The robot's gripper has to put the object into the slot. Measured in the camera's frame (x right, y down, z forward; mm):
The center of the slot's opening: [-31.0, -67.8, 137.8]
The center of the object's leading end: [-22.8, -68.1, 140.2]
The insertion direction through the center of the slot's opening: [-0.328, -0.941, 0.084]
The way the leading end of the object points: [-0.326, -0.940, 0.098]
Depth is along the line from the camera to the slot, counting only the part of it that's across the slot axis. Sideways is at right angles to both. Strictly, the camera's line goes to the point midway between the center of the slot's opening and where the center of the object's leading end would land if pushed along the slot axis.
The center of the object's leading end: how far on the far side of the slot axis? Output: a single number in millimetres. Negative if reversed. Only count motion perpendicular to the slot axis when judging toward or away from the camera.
2.5
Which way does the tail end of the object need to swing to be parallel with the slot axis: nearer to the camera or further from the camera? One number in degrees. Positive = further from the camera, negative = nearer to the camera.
1
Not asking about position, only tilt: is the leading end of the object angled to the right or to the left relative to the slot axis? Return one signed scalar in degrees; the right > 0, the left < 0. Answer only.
0
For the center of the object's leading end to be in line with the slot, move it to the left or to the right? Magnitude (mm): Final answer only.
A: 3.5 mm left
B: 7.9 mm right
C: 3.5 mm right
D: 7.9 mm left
D
